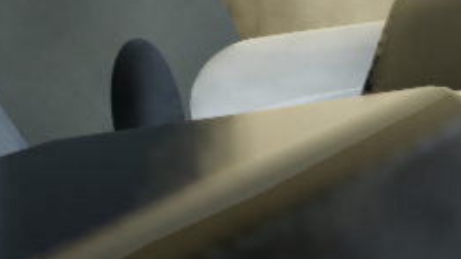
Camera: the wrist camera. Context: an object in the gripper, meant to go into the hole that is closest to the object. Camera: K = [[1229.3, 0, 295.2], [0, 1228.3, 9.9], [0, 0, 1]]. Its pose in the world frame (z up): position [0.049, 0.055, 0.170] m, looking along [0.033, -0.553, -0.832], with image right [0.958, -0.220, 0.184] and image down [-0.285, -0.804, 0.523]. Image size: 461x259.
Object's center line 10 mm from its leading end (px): (280, 99)
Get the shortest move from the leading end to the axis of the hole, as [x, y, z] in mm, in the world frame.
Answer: [2.2, -3.7, -4.8]
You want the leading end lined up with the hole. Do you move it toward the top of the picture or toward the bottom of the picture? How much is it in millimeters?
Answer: 0.2 mm up
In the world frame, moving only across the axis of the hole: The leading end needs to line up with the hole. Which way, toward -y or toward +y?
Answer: -y
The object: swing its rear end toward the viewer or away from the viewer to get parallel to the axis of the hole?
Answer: Away
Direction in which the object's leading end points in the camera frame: [-0.88, 0.17, 0.45]
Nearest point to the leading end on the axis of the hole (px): (222, 106)
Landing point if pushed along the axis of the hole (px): (125, 124)
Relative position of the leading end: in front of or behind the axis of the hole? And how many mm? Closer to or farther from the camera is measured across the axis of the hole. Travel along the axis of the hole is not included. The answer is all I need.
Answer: 6.5 mm in front
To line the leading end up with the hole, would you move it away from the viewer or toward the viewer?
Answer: Away
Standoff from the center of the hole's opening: 8.9 mm
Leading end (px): (199, 112)
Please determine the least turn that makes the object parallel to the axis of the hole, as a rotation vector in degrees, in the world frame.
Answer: [1, 6, -4]
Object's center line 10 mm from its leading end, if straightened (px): (286, 98)
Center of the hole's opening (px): (150, 118)
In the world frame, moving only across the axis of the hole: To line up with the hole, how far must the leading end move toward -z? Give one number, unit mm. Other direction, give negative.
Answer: 4.8
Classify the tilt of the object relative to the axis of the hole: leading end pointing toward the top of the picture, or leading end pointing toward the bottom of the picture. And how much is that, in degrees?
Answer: 0°
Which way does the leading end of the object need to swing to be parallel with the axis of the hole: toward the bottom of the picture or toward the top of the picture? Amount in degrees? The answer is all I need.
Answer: 0°
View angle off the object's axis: 58°
